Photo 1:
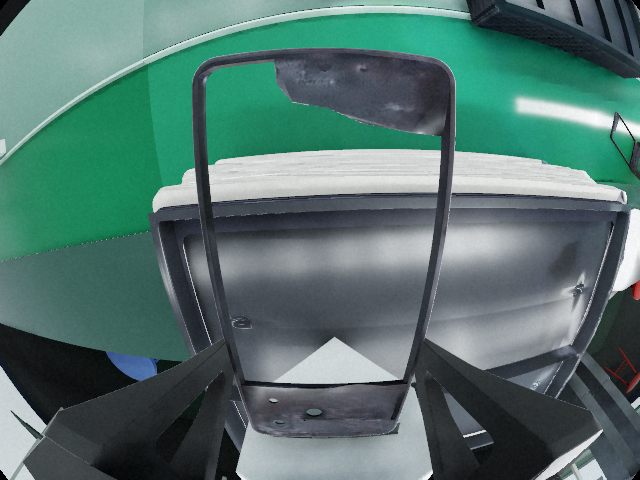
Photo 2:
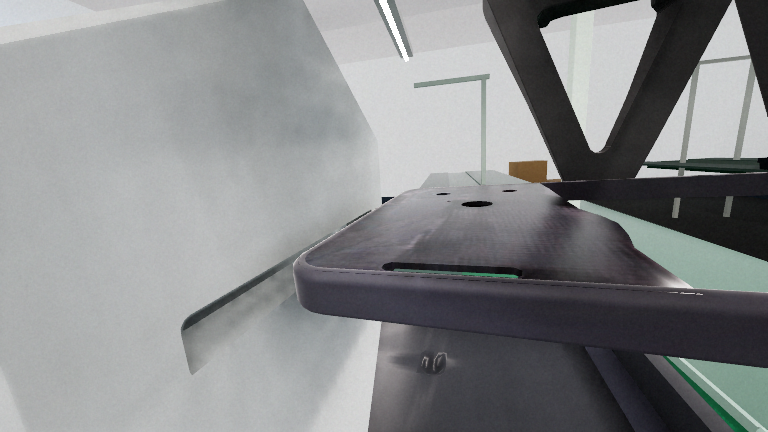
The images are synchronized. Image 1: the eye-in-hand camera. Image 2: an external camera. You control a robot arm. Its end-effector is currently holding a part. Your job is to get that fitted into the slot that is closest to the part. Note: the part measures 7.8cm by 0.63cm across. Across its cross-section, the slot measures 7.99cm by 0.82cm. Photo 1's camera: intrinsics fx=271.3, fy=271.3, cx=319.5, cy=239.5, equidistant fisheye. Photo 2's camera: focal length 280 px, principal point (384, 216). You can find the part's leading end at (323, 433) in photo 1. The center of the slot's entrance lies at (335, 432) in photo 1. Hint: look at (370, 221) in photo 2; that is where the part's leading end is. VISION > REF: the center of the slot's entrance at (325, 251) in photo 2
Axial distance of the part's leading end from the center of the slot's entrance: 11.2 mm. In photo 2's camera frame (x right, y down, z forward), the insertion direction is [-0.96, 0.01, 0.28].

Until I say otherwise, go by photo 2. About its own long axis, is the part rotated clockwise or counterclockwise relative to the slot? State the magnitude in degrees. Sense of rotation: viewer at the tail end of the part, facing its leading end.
2 deg counterclockwise

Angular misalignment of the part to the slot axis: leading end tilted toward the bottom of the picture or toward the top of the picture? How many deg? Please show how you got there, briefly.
Leading end at (370, 221)
50 mm back along its center line: (589, 219)
If it were straight, that would be at (585, 220)
The difference has a component of 0.2 px toward the top of the picture
At about 4.62 px/mm, that's 0.2 / 4.62 = 0.0 mm
Its tail end leans asin(0.0 / 50) = 0° that way
So: 0 deg

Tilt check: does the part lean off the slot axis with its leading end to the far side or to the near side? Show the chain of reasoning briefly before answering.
If it were straight, the part would be seen about 71° from end-on
It's seen about 68° from end-on
Its tail end leans 71 - 68 = 3° to the near side, so its leading end points to the far side
So: far side

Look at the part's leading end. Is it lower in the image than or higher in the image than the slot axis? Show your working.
Leading end at (370, 221), slot at (325, 251)
Gap along the axis ≈ 11.2 mm
Pushed straight in, it lands at (333, 221)
Its miss has a component of 30.3 px toward the top of the picture
Scale that way ≈ 3.65 px/mm
Offset = 30.3 / 3.65 = 8.3 mm
So: higher

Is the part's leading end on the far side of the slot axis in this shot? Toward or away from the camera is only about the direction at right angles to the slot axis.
yes

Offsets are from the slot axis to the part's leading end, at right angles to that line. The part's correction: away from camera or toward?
Toward the camera.
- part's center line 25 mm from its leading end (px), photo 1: (324, 410)
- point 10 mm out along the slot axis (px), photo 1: (335, 424)
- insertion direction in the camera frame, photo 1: [0.06, 0.94, 0.33]
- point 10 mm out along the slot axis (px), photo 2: (360, 252)
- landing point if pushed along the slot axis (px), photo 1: (324, 442)

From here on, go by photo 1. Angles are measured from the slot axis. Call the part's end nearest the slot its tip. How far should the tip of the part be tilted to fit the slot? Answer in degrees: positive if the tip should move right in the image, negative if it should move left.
+3°

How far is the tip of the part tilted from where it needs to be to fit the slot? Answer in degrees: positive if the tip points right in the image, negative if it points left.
-3°
